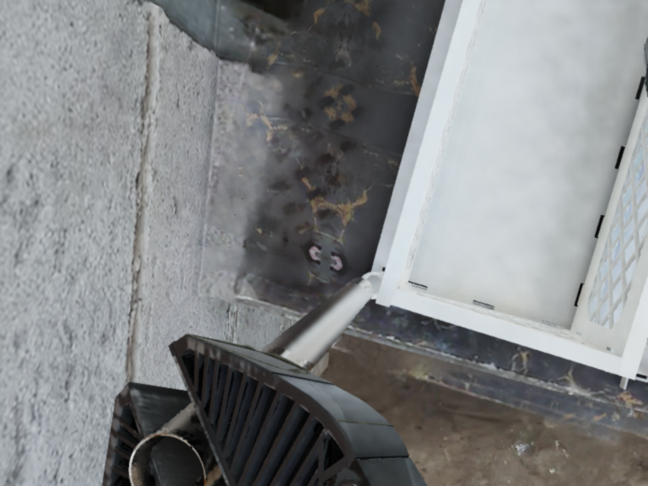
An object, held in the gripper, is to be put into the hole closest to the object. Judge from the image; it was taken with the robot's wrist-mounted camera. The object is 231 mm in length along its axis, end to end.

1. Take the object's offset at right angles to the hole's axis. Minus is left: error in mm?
2.7 mm
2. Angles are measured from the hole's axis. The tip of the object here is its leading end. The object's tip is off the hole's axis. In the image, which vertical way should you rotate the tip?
Down
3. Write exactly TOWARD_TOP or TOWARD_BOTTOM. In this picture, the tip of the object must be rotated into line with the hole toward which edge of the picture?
TOWARD_BOTTOM
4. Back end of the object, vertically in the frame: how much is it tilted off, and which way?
5°, down
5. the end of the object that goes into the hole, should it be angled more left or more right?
left
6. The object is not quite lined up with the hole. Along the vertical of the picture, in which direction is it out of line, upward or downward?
Upward
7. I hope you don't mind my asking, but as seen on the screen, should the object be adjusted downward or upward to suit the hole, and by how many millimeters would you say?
Downward, 2.0 mm
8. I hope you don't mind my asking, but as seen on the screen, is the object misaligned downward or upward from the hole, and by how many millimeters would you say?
Upward, 2.0 mm
